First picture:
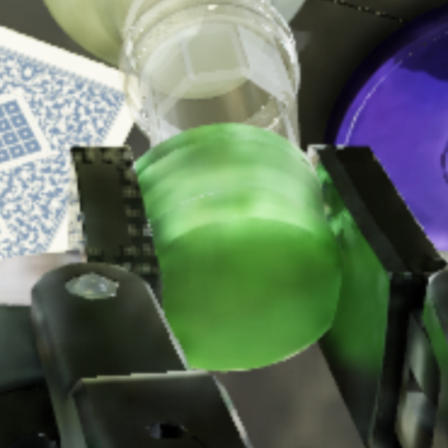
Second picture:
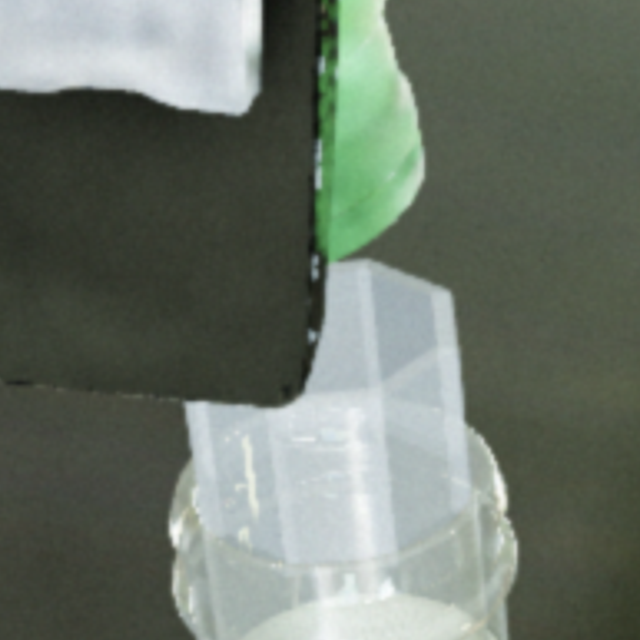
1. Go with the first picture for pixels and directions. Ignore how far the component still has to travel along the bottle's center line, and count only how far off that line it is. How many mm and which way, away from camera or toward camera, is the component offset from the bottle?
4 mm away from the camera.
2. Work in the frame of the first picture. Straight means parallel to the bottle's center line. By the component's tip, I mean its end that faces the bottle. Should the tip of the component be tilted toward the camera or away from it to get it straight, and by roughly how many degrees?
Away from the camera, 8°
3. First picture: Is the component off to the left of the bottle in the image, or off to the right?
It's off to the left.
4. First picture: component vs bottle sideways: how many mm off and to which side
3 mm, left
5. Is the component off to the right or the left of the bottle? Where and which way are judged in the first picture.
It's off to the left.
